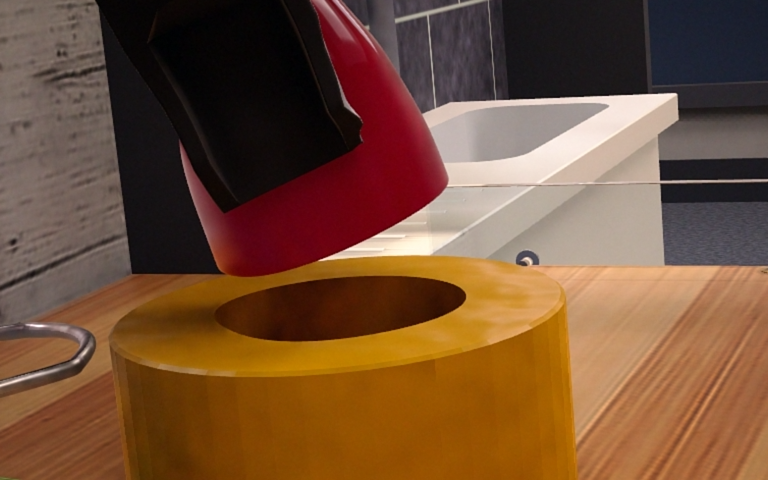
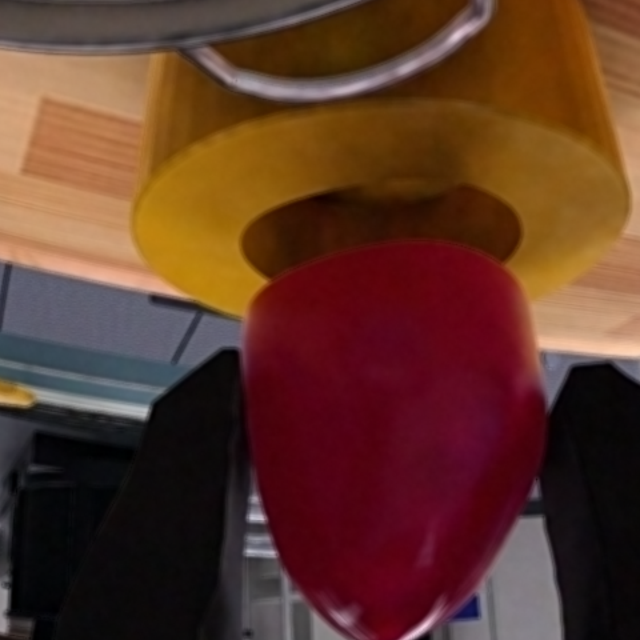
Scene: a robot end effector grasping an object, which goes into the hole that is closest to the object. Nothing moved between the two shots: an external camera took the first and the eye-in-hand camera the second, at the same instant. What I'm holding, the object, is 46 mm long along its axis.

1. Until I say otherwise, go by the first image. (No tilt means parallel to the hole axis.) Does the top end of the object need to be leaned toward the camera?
No
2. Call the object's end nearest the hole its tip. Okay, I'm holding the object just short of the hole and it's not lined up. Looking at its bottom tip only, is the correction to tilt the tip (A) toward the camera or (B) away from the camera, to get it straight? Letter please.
A
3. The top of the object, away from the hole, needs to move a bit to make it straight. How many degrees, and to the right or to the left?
16.7° to the right
